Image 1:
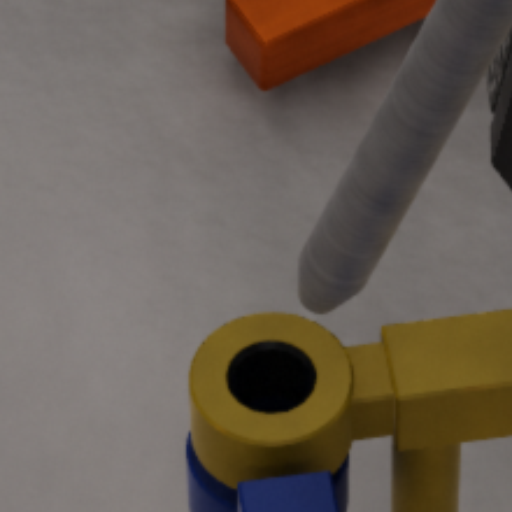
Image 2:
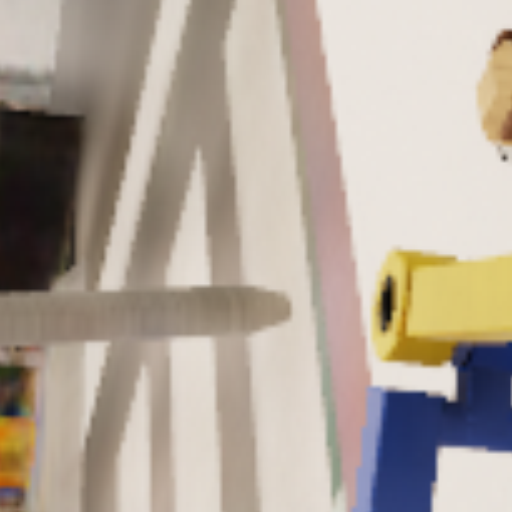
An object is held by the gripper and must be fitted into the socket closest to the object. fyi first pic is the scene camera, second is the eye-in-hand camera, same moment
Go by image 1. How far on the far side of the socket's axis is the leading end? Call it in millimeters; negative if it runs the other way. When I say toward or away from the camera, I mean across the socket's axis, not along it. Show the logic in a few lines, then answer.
Image 1: leading end at (317, 295), socket at (271, 376)
Image 2: leading end at (285, 308), socket at (386, 304)
Let g be the gap along the axis, d the offset away from image 1's camera, and s the offset to the right in image 1
s ≈ 3.9 mm
In image 1 it looks 6.6 mm out along the axis: 0.58 g + 0.81 d - 0.01 s = 6.6
In image 2 it looks 12.0 mm out along the axis: 0.96 g - 0.03 d - 0.27 s = 12.0
Solving: g = 13.5 mm, d = -1.5 mm
So: -1.5
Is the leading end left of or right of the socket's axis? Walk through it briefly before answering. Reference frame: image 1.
Leading end at (317, 295), socket at (271, 376)
Gap along the axis ≈ 13.5 mm
Pushed straight in, it lands at (317, 391)
Its miss has a component of 46.3 px right
Scale that way ≈ 11.84 px/mm
Offset = 46.3 / 11.84 = 3.9 mm
So: right
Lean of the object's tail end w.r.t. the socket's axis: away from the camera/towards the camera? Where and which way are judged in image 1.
towards
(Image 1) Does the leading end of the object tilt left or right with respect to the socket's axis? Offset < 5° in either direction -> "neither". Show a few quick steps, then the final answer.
Leading end at (317, 295)
30 mm back along its center line: (418, 113)
If it were straight, that would be at (317, 67)
The difference has a component of 100.5 px right
At about 12.79 px/mm, that's 100.5 / 12.79 = 7.9 mm
Its tail end leans asin(7.9 / 30) = 15° that way, so its leading end points left
So: left
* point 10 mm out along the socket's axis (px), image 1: (270, 306)
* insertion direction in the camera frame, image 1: [-0.02, 0.57, 0.82]
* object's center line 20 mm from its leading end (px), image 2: (131, 315)
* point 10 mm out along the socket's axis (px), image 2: (308, 295)
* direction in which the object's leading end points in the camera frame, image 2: [0.97, -0.02, 0.26]
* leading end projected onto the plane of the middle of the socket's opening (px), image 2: (392, 320)
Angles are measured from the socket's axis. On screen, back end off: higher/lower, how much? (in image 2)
Lower, 8°
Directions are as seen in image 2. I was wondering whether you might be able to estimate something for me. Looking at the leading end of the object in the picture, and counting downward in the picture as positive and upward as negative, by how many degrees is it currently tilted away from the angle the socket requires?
-8°
